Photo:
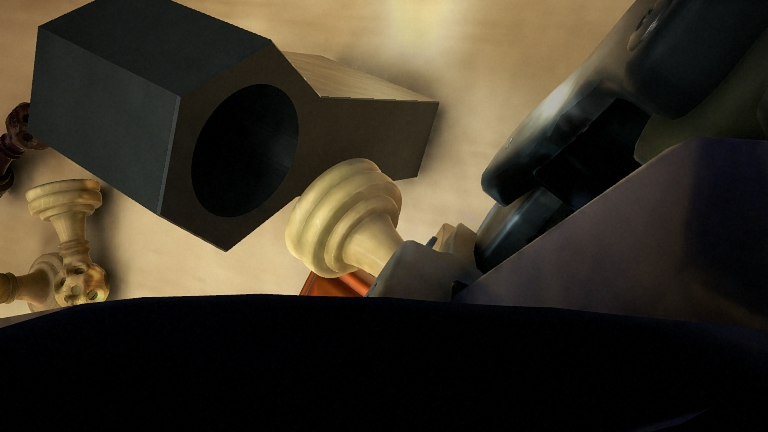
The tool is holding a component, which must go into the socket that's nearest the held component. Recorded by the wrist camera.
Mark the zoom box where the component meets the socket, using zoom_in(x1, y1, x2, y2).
zoom_in(190, 0, 590, 400)
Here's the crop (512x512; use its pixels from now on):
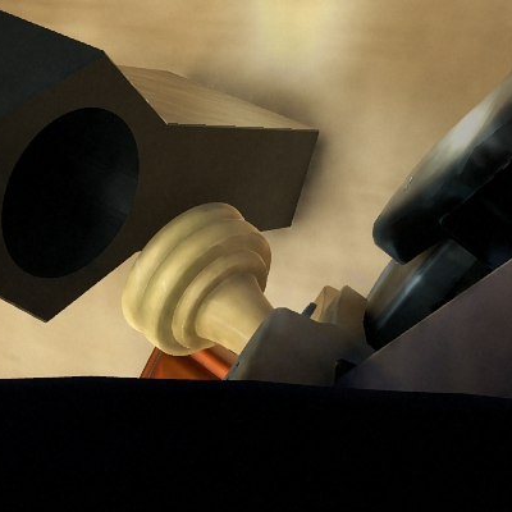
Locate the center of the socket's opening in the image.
[75, 195]
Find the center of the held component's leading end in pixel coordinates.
[184, 267]
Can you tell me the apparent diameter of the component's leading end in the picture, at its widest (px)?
156
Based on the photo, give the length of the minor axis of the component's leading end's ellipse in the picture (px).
85
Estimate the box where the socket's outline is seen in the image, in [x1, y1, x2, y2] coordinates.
[1, 107, 138, 278]
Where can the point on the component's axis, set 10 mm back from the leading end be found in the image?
[219, 298]
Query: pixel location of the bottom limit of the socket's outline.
[32, 275]
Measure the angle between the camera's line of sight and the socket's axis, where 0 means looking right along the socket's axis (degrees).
49
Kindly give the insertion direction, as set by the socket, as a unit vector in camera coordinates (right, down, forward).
[-0.78, -0.40, 0.48]
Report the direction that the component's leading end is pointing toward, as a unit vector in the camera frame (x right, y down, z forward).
[-0.66, -0.57, 0.49]
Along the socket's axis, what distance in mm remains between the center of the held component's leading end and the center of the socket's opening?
14.7 mm
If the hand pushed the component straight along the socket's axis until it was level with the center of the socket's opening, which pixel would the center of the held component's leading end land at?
[127, 237]
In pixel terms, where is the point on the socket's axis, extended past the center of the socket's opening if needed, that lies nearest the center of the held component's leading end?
[135, 226]
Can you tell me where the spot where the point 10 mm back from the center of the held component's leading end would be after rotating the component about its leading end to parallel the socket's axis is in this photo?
[225, 289]
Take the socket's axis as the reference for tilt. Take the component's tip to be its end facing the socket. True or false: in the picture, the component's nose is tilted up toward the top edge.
True
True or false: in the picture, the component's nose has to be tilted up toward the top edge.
False
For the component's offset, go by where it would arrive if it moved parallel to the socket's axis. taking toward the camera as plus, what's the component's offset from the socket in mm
-18.8 mm
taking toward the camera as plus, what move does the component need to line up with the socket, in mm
+18.8 mm
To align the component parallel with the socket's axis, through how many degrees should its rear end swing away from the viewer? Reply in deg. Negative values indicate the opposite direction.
1
